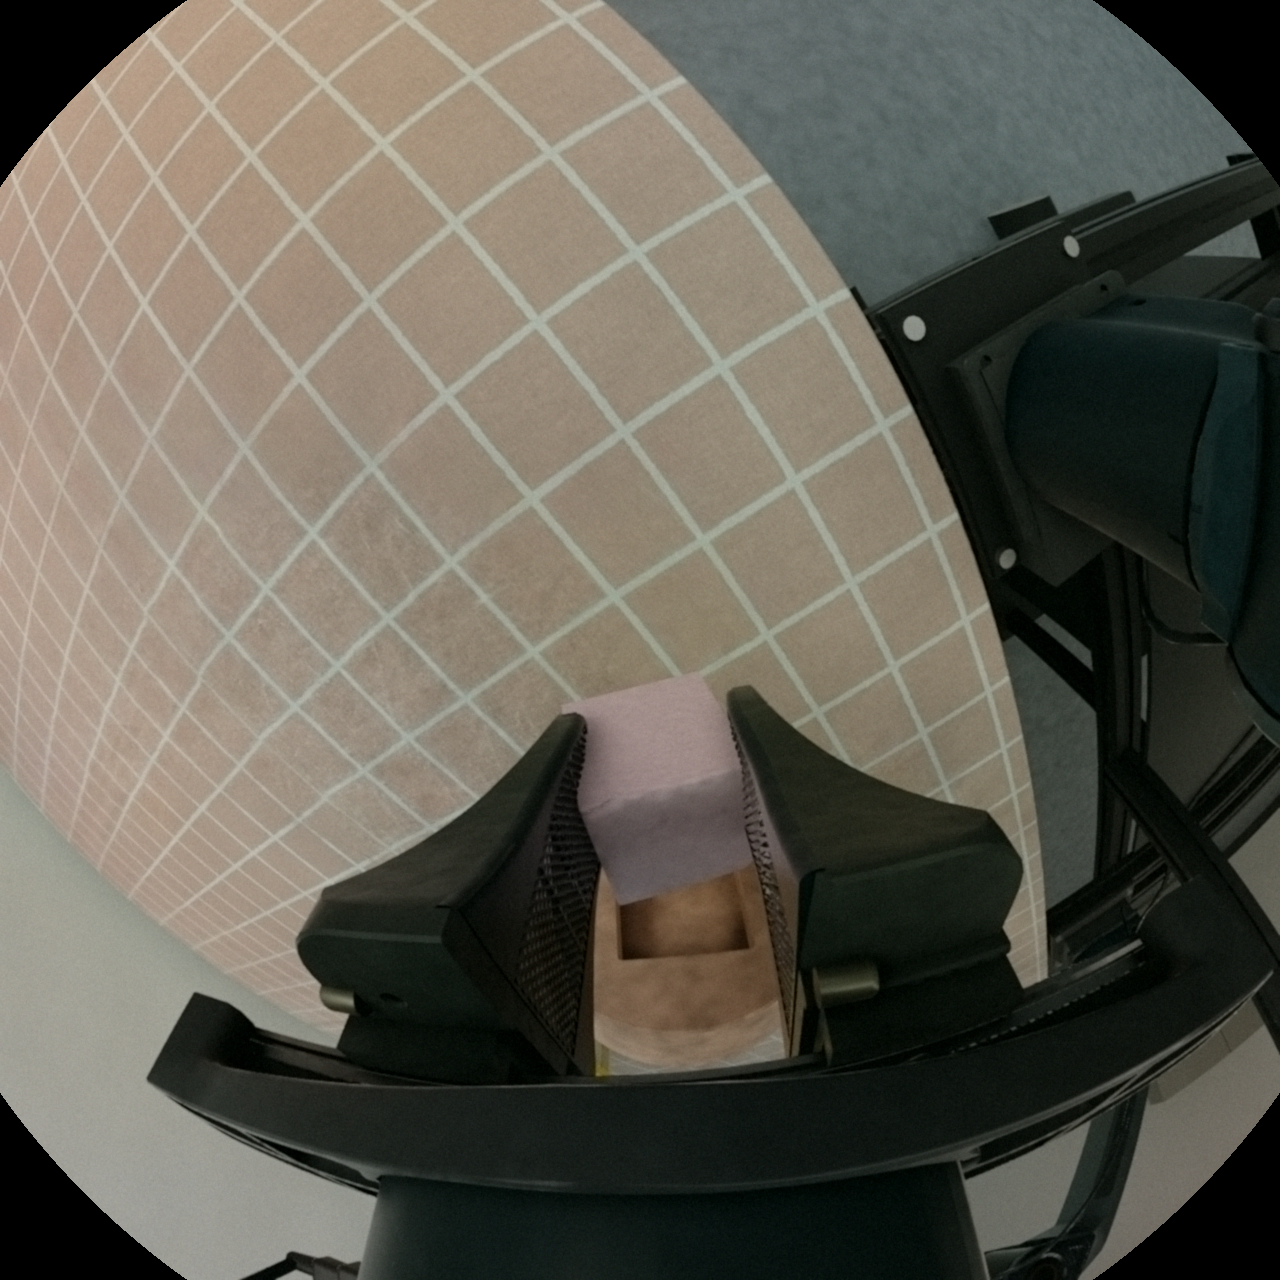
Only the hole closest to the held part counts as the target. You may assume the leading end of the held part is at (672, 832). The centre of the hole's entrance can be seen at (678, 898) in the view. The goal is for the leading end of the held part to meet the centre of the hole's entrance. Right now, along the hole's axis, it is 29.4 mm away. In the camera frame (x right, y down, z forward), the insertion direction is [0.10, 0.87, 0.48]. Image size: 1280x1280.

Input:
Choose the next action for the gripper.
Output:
Tilt the held part's back end 6° right, pivoting on its leading end. Roll it 10° clockwise, as seen from its back end. Then slide it straight in.
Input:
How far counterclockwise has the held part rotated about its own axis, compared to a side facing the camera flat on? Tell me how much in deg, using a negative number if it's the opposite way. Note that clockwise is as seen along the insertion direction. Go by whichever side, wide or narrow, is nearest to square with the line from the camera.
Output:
3
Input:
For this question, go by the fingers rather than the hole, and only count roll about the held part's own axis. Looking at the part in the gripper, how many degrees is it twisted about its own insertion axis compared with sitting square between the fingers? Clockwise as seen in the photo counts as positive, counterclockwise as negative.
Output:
-11°
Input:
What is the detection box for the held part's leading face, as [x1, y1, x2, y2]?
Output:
[592, 767, 766, 909]
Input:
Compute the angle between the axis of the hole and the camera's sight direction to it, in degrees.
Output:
34°
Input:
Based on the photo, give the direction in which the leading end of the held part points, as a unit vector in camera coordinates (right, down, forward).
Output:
[0.20, 0.87, 0.45]
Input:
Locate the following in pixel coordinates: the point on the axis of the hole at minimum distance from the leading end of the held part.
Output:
(672, 832)
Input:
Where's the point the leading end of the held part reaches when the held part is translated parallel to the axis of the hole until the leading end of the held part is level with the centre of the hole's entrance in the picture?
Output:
(678, 898)
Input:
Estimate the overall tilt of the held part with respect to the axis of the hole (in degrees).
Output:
6°
